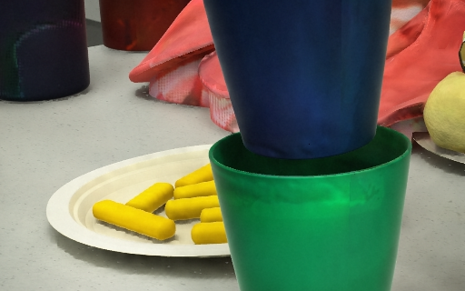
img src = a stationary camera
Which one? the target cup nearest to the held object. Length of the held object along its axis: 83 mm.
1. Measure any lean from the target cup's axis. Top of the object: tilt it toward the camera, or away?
Away
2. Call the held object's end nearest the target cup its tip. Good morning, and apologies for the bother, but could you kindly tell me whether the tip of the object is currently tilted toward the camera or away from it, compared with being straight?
Away
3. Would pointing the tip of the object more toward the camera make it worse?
No
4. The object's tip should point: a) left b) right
a
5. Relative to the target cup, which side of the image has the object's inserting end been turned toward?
Right
